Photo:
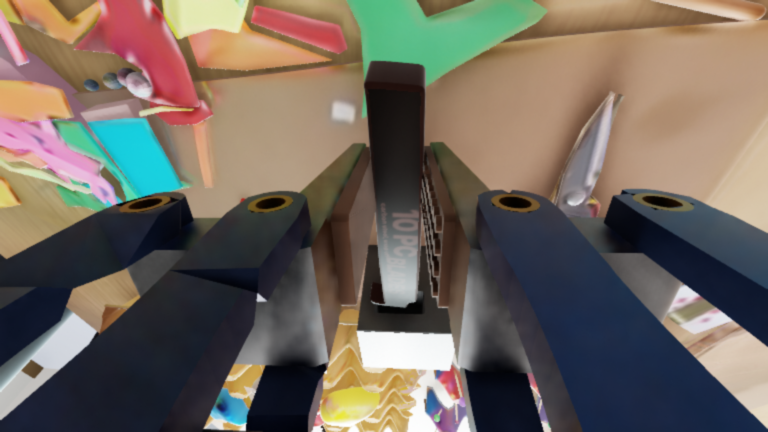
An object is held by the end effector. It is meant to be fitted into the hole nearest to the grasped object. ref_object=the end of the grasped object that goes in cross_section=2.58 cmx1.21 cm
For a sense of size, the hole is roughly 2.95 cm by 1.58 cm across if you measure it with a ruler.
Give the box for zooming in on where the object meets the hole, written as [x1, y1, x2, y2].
[320, 130, 510, 320]
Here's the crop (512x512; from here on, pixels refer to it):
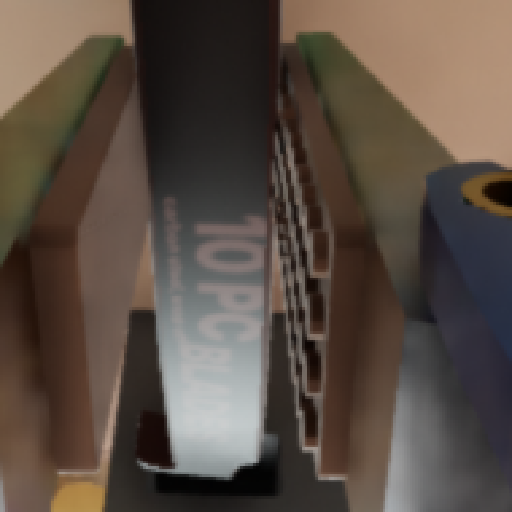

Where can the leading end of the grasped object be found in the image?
(200, 452)

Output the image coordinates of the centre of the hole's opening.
(214, 462)

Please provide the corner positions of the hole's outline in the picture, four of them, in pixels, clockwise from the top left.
(149, 430), (280, 434), (283, 497), (144, 493)

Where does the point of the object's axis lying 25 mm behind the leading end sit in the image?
(198, 398)

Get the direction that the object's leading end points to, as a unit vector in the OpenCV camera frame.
[0.04, 0.63, 0.78]

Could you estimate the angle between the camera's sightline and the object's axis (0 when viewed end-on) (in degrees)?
24

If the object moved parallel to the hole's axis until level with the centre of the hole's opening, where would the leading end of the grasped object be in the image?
(201, 462)

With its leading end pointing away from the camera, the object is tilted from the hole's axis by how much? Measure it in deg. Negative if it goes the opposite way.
10

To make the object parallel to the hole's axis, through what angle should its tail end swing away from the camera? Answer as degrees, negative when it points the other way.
10

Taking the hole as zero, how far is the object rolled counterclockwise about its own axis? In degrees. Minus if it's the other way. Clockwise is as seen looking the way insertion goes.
-2

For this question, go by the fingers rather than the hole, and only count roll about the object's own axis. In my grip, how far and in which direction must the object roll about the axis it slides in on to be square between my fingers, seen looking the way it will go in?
3° counterclockwise

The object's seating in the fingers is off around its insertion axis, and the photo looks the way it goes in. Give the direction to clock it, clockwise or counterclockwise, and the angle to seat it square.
counterclockwise, 3°
